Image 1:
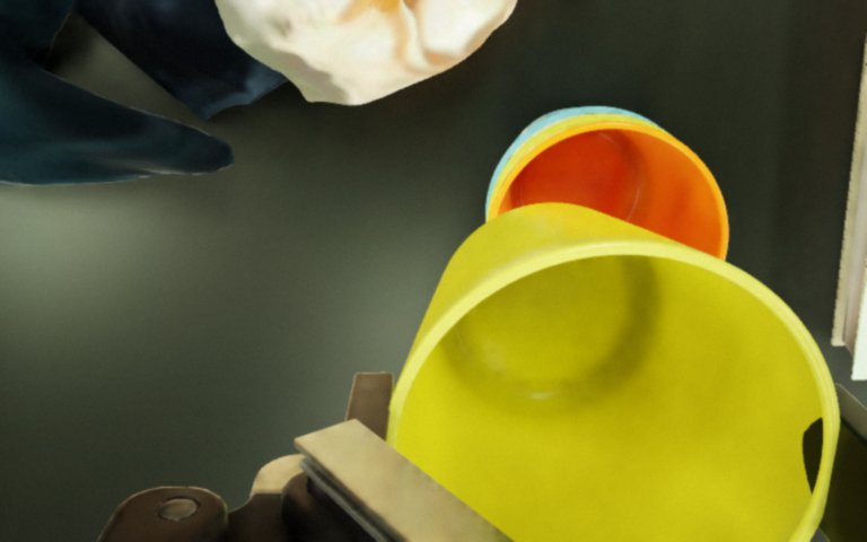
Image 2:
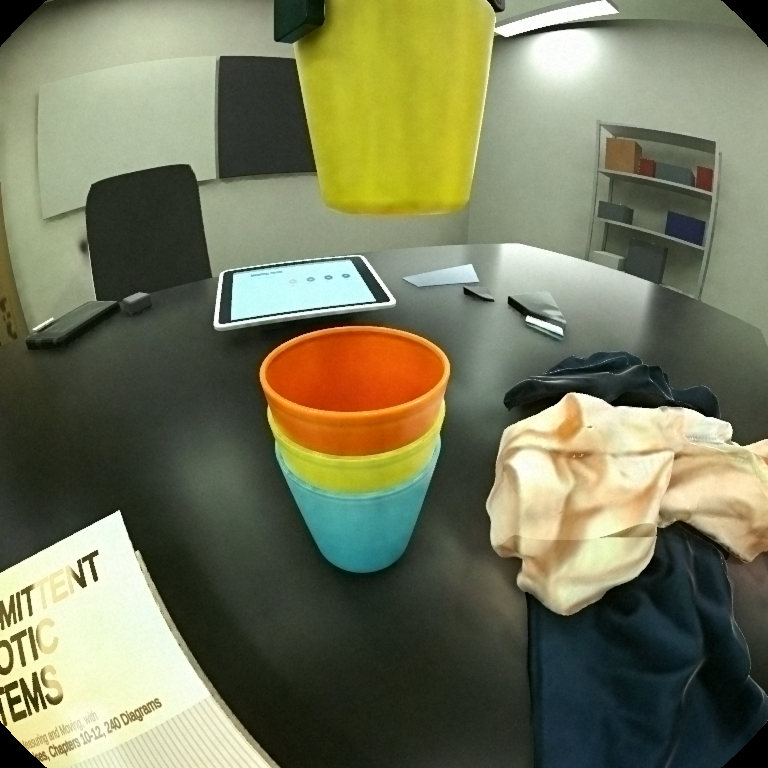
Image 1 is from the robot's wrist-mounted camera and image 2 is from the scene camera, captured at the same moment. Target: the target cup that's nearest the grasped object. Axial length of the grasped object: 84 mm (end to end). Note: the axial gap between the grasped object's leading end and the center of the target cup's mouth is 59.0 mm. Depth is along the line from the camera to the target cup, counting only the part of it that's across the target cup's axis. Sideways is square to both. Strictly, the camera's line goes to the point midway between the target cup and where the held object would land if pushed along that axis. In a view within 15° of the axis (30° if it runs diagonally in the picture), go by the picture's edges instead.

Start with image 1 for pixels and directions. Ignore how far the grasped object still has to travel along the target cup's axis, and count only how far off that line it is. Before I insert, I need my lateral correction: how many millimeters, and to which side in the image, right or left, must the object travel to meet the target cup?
23 mm, right
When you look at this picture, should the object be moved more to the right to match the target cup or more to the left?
right
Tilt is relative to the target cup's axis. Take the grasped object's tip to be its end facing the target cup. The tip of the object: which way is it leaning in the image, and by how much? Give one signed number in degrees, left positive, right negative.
3.7°
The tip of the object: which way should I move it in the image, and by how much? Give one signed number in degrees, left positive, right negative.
-3.7°
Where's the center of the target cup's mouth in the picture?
(606, 242)
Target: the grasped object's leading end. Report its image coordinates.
(545, 306)
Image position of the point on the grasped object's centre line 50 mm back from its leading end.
(577, 383)
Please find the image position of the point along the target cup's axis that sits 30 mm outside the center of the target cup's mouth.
(621, 270)
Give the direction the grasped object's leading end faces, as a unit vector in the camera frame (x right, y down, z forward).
[-0.01, -0.28, 0.96]
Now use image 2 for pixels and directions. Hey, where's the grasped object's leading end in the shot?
(395, 209)
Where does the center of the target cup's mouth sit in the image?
(354, 359)
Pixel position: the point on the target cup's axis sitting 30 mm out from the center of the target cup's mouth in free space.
(352, 288)
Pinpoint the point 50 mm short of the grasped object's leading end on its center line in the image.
(394, 90)
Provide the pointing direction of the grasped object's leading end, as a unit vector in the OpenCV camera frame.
[0.02, 0.83, 0.56]
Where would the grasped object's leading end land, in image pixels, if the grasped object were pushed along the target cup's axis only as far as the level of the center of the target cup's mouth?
(393, 342)
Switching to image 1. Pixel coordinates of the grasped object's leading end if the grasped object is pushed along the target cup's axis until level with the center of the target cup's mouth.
(532, 244)
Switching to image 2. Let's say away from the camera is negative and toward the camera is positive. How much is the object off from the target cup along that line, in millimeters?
-17 mm
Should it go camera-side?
Yes.
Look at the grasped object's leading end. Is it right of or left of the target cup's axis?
Right
